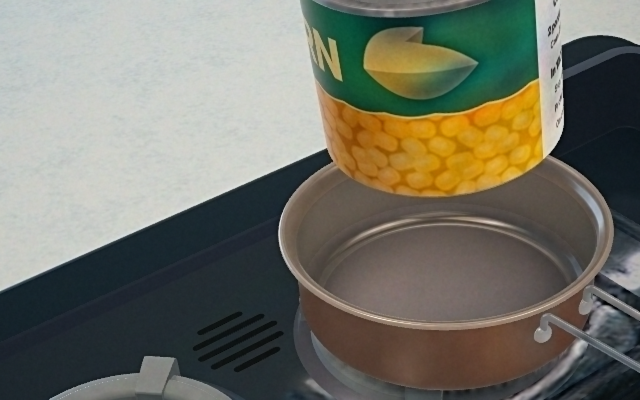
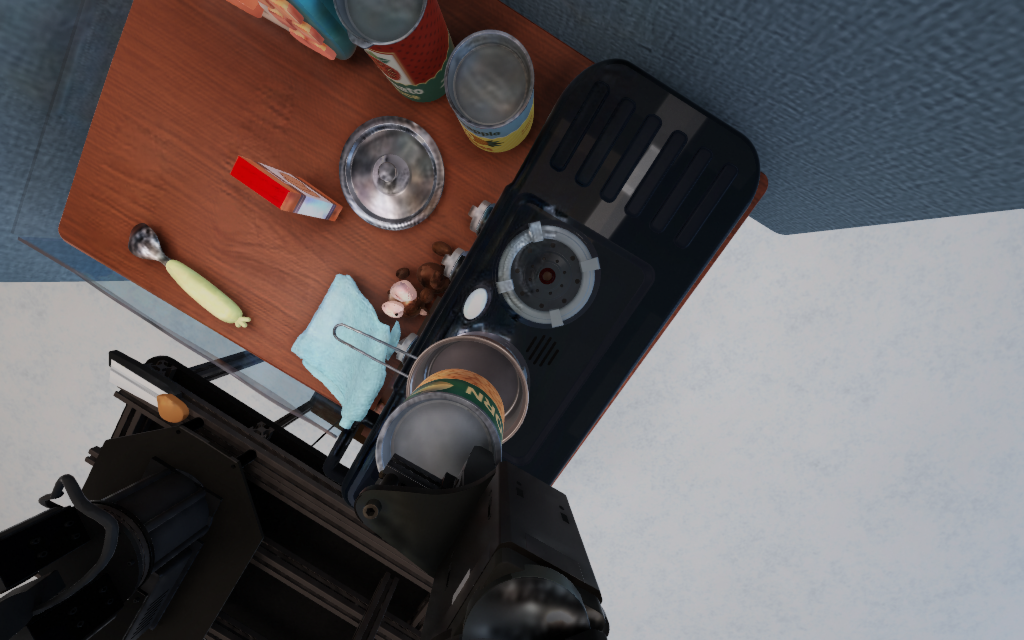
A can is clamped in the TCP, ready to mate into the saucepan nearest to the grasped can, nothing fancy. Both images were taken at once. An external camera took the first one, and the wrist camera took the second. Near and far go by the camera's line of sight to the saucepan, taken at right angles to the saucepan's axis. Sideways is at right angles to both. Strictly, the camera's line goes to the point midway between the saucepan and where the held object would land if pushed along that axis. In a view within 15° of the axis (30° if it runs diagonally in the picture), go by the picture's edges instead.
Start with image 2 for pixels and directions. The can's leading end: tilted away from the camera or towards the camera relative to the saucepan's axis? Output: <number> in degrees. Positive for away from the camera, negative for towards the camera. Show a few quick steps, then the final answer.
Leading end at (456, 415)
50 mm back along its center line: (440, 450)
If it were straight, that would be at (435, 456)
The difference has a component of 6.9 px towards the camera
At about 1.66 px/mm, that's 6.9 / 1.66 = 4.2 mm
Its back end leans asin(4.2 / 50) = 5° that way, so its leading end points away from the camera
Answer: +5
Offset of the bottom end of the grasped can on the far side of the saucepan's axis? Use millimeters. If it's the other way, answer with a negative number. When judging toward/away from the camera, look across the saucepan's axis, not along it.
+0.3
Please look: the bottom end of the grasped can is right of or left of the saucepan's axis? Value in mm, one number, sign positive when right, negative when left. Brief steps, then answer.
Leading end at (456, 415), saucepan at (466, 396)
Gap along the axis ≈ 31.9 mm
Pushed straight in, it lands at (466, 396)
Its miss has a component of 0.4 px left
Scale that way ≈ 1.27 px/mm
Offset = 0.4 / 1.27 = 0.3 mm
Answer: -0.3
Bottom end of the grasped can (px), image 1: (443, 127)
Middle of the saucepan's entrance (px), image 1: (444, 220)
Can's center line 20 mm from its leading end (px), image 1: (436, 65)
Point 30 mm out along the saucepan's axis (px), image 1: (442, 133)
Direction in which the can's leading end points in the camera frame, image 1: [0.15, 0.79, 0.59]
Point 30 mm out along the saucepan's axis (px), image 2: (458, 413)
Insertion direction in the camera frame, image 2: [0.07, -0.17, 0.98]
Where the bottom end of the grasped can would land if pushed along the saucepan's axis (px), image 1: (445, 220)
